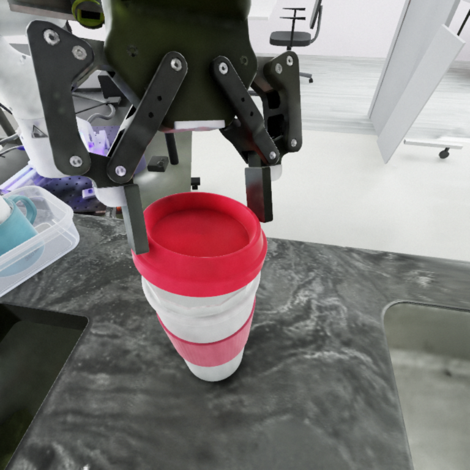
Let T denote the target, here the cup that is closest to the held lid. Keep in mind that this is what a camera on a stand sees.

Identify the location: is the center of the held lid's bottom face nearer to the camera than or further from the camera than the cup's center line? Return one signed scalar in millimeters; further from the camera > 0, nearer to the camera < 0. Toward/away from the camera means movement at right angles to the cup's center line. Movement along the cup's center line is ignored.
-0.8

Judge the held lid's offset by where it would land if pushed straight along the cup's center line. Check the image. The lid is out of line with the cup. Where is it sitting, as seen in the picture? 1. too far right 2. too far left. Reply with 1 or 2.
1

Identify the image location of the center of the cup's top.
(200, 259)

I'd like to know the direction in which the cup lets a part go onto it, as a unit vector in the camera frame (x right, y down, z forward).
[0.01, 0.69, 0.72]

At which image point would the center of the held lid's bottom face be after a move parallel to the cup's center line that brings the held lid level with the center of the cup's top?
(202, 260)

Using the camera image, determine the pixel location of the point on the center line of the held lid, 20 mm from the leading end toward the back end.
(202, 223)

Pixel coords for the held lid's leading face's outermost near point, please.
(209, 297)

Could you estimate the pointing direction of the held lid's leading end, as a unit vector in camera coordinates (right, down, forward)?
[-0.12, 0.80, 0.59]

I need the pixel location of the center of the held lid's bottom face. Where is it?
(200, 247)

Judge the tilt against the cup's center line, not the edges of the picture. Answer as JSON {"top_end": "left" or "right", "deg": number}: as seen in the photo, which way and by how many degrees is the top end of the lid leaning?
{"top_end": "right", "deg": 9}

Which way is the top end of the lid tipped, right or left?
It's tipped right.

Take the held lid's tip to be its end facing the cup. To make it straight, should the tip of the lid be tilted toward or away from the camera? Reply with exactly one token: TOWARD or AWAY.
AWAY
